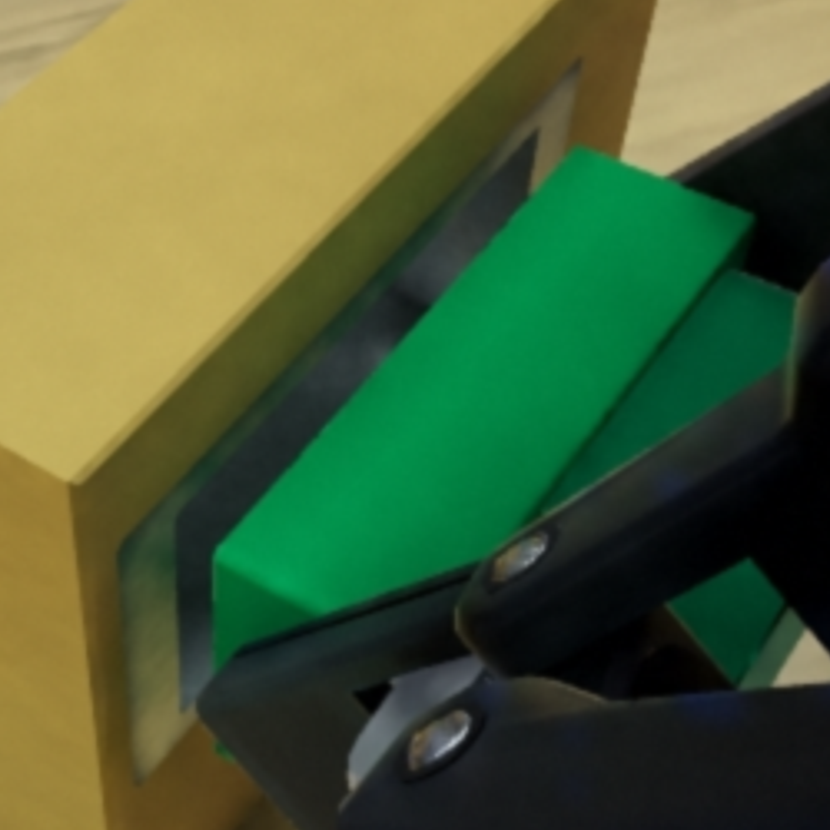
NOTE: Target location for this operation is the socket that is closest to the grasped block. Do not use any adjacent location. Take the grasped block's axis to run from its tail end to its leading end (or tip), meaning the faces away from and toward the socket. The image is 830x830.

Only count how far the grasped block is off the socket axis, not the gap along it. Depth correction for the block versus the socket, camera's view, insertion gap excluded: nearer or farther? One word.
farther
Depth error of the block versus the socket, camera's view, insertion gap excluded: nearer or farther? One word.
nearer
